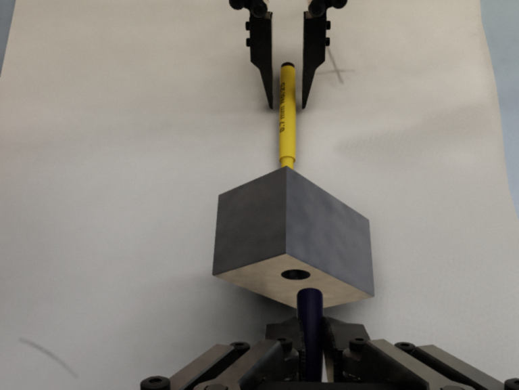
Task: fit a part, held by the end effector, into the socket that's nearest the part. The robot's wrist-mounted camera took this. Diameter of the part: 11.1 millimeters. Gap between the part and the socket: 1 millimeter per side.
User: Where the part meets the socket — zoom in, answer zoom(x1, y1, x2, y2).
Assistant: zoom(190, 210, 370, 390)
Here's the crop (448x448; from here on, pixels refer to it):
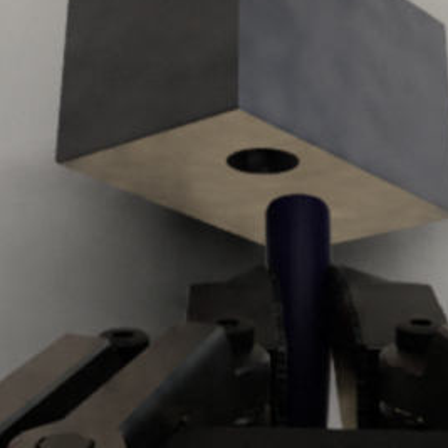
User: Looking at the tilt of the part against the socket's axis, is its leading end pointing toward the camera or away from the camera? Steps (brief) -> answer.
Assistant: If it were straight, the part would be seen about 71° from end-on
It's seen about 64° from end-on
Its rear end leans 71 - 64 = 7° toward the camera, so its leading end points away from the camera
Answer: away
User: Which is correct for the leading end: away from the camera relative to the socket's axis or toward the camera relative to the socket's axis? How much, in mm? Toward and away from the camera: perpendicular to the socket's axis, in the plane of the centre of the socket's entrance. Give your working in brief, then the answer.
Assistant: Leading end at (297, 207), socket at (262, 161)
Gap along the axis ≈ 9.7 mm
Pushed straight in, it lands at (297, 154)
Its miss has a component of 7.5 px toward the camera
Scale that way ≈ 2.03 px/mm
Offset = 7.5 / 2.03 = 3.7 mm
Answer: 3.7 mm toward
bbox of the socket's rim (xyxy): [226, 148, 299, 174]
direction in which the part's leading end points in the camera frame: [0.04, -0.80, 0.60]
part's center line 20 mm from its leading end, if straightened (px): (299, 324)
